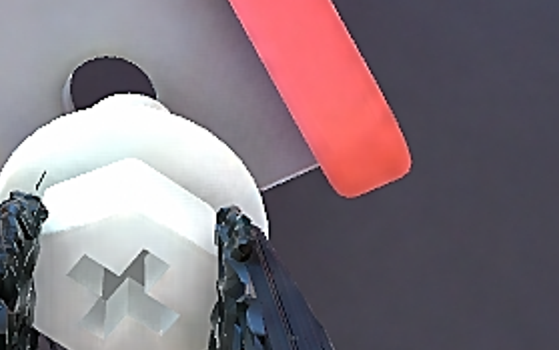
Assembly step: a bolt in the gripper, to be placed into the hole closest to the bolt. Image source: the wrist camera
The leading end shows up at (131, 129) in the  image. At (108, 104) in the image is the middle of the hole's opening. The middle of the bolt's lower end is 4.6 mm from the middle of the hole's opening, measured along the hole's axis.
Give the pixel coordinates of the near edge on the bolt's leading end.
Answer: (145, 92)
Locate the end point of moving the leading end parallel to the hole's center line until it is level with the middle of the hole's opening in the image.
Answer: (133, 121)
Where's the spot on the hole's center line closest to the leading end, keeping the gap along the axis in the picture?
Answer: (105, 112)
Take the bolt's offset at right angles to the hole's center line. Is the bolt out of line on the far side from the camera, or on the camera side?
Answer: On the far side from the camera, 1 mm.
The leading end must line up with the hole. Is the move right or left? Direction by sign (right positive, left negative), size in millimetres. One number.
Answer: -5
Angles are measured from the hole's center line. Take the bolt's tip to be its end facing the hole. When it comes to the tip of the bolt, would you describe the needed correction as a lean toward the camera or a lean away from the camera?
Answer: Away
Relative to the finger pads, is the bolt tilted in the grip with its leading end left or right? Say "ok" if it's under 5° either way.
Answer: ok
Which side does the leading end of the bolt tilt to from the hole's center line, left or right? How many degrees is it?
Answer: left, 7°
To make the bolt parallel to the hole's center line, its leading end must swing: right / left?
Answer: right
